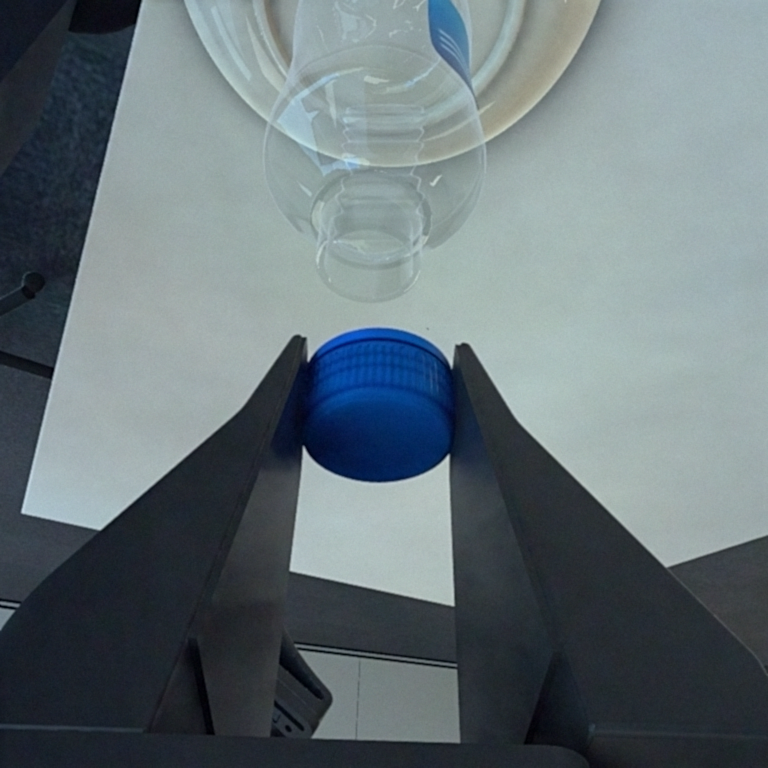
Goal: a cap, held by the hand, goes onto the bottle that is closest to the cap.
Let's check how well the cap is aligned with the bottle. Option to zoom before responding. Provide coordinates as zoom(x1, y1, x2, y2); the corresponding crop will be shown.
zoom(240, 150, 620, 530)
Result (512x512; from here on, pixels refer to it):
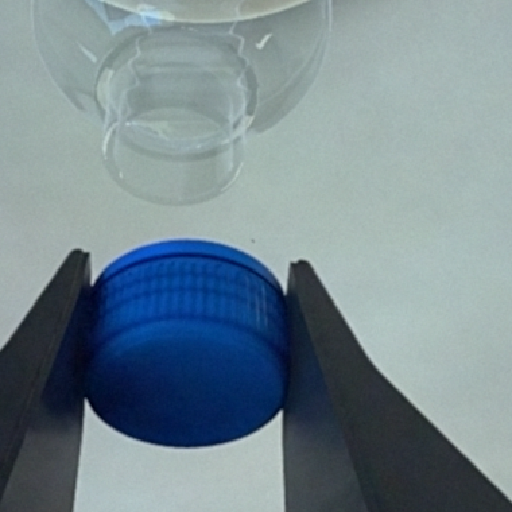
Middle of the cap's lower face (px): [186, 312]
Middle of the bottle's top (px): [172, 157]
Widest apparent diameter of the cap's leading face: 200 px
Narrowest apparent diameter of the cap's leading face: 135 px
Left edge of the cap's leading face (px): [86, 308]
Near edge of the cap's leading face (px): [191, 238]
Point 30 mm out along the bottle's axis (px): [164, 284]
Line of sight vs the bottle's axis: 43°
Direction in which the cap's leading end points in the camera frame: [0.00, -0.74, 0.67]
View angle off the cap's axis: 48°
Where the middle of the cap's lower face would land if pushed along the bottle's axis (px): [193, 162]
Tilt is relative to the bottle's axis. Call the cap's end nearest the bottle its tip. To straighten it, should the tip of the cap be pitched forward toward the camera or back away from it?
The tip should be pitched forward toward the camera.
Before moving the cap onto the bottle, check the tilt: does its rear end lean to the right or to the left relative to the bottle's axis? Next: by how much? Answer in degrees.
1° right
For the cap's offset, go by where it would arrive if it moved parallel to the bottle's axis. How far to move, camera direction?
1 mm toward the camera.
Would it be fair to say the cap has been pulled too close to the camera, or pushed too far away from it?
pushed
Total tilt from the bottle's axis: 6°
